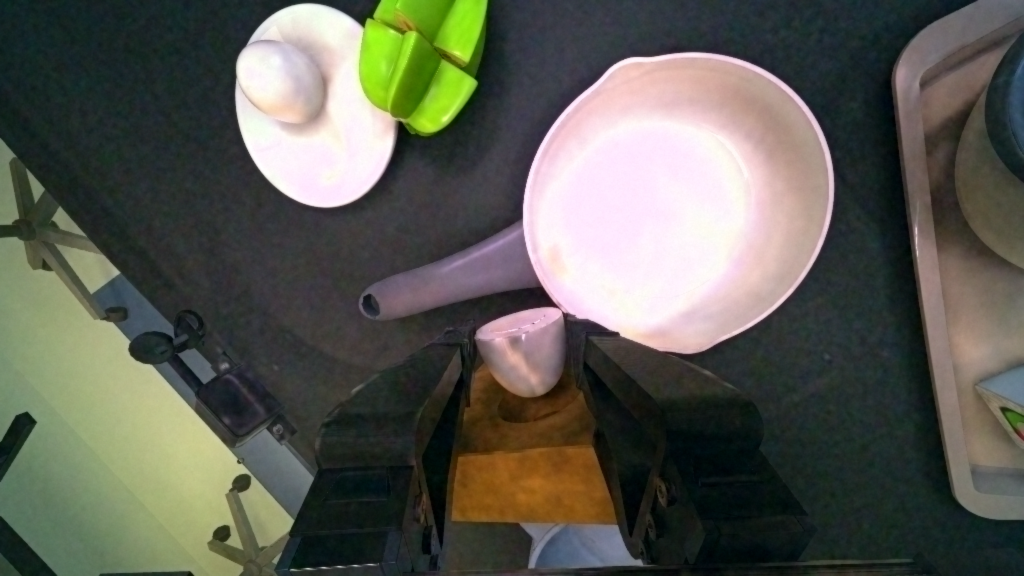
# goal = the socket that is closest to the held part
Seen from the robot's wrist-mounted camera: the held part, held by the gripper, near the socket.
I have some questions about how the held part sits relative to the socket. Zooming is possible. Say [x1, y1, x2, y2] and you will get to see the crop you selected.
[450, 310, 630, 490]
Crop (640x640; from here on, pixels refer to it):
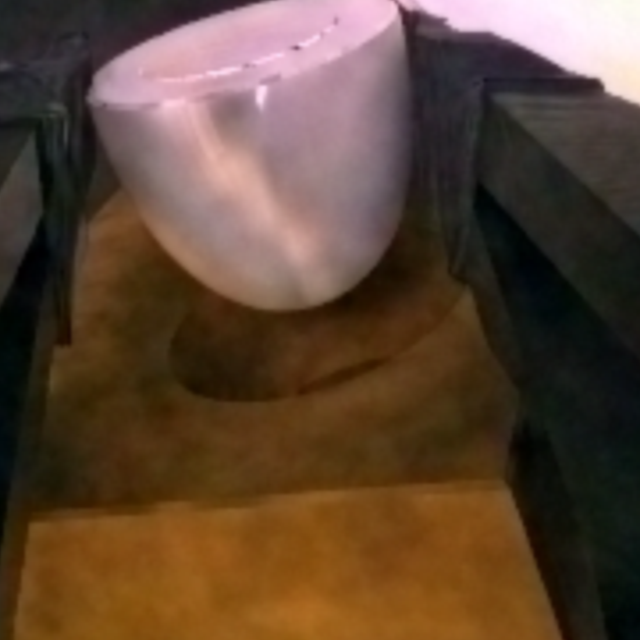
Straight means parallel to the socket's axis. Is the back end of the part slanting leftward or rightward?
It slants rightward.
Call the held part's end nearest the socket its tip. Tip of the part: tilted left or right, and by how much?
Left by 4°
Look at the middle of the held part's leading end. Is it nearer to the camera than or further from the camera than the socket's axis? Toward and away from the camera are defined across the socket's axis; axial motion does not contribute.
Nearer
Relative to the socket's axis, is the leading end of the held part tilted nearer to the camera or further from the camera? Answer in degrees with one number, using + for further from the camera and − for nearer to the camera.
0
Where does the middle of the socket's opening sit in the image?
(315, 304)
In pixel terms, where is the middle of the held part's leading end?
(311, 294)
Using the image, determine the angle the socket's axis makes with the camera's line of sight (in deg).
64
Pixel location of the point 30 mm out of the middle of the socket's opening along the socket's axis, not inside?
(229, 68)
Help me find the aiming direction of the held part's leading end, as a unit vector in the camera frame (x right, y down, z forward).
[0.27, 0.95, 0.14]
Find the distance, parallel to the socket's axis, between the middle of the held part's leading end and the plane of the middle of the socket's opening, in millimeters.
2.1 mm
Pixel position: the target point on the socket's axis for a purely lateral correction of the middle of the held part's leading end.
(309, 288)
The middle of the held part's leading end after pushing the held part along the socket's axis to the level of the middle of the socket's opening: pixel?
(317, 310)
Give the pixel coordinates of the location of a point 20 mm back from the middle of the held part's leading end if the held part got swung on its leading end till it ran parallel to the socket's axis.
(253, 135)
